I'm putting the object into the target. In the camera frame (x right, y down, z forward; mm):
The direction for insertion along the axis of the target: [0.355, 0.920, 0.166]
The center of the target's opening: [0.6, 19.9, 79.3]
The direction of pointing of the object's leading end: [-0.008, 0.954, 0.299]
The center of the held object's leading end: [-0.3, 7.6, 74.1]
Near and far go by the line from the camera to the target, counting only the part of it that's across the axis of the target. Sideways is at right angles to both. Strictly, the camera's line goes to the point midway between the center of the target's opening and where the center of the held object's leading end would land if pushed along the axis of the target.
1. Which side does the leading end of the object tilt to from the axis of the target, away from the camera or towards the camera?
Away
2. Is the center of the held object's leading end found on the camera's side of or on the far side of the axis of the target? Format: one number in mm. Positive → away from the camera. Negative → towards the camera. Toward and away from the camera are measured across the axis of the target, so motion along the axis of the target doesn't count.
-3.5
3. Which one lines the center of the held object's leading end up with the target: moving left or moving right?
Left
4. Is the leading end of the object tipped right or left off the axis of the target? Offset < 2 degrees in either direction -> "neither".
Left
